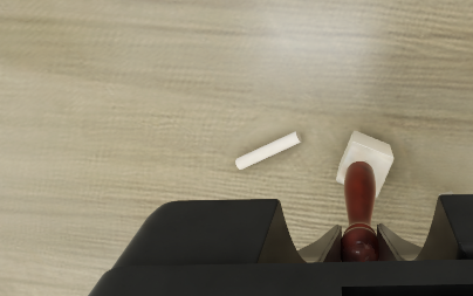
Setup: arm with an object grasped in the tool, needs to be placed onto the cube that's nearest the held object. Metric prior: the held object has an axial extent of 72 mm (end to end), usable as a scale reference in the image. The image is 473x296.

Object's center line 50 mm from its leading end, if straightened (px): [360, 214]
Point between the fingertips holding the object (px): [357, 231]
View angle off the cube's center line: 22 degrees
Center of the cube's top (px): [365, 170]
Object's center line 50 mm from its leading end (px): [360, 228]
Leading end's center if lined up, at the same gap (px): [365, 172]
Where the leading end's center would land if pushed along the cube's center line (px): [359, 171]
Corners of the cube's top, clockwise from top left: [352, 141], [394, 158], [377, 198], [335, 182]
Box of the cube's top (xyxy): [335, 141, 394, 198]
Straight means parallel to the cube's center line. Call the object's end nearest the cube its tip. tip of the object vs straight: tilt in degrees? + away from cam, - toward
-9°
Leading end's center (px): [359, 173]
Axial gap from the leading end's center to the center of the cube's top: 3 mm
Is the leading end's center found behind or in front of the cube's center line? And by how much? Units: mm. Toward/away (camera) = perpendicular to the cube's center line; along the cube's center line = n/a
0 mm
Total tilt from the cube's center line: 9 degrees
